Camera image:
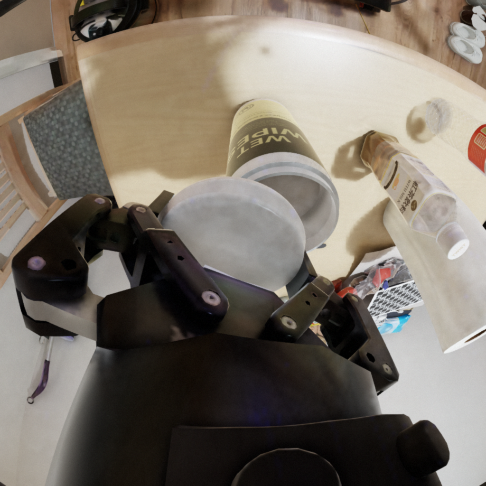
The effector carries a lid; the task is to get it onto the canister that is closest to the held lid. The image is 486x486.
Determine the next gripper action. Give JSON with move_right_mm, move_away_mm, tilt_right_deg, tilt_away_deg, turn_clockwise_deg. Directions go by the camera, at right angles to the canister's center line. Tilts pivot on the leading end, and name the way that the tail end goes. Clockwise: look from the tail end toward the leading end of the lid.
{"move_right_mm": 33.3, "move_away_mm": 8.0, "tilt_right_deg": 5, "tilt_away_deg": 3, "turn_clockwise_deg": 0}

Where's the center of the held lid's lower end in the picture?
(231, 239)

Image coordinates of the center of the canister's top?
(283, 222)

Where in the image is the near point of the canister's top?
(284, 171)

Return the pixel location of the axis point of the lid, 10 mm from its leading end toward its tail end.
(229, 251)

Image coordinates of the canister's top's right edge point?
(339, 220)

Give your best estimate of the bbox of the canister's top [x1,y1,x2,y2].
[226, 172, 339, 259]

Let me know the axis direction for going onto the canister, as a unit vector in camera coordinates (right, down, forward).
[0.01, -0.72, 0.69]

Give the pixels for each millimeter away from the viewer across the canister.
1.1

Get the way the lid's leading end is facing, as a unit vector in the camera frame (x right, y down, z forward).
[0.10, -0.68, 0.72]

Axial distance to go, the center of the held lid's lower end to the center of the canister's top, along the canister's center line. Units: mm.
21.2 mm

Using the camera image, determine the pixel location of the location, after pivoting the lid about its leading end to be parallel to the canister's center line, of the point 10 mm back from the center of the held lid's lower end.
(231, 252)

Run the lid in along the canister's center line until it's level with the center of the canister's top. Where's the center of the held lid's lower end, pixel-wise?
(233, 216)
